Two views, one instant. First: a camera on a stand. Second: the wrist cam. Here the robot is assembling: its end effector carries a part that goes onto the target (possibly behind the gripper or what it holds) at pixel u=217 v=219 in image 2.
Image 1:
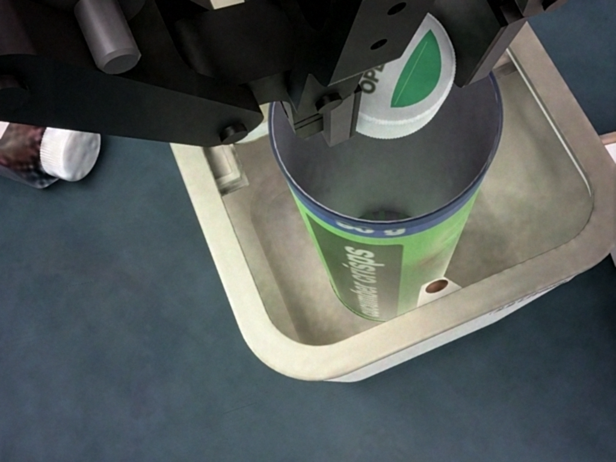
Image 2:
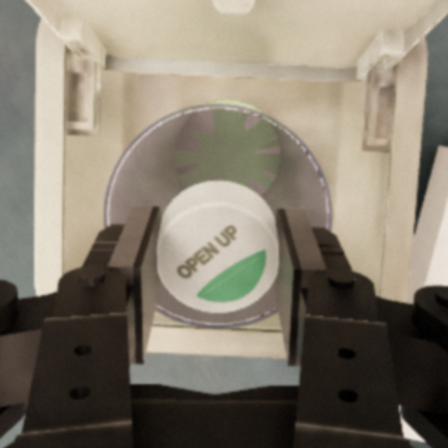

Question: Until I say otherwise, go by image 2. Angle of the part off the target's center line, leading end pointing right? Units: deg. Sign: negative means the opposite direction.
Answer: -1
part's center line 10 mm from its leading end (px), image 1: (390,67)
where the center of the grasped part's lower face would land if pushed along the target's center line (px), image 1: (385,112)
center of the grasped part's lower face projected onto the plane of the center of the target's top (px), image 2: (220,221)
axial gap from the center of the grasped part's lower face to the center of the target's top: 18 mm
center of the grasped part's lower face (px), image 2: (218,235)
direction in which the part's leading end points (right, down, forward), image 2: [-0.01, -0.34, 0.94]
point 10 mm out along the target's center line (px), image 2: (216,226)
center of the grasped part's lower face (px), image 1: (385,80)
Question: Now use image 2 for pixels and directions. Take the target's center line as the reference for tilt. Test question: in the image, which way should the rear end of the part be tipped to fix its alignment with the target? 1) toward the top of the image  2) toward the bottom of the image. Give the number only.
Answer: 1
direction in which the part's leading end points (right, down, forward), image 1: [0.01, 0.08, 1.00]
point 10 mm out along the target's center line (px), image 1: (382,95)
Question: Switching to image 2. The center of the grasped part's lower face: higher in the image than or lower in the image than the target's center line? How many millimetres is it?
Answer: 0 mm
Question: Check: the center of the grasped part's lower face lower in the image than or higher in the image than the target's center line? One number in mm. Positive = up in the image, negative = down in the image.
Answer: 0
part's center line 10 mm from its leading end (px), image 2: (217,253)
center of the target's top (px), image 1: (382,111)
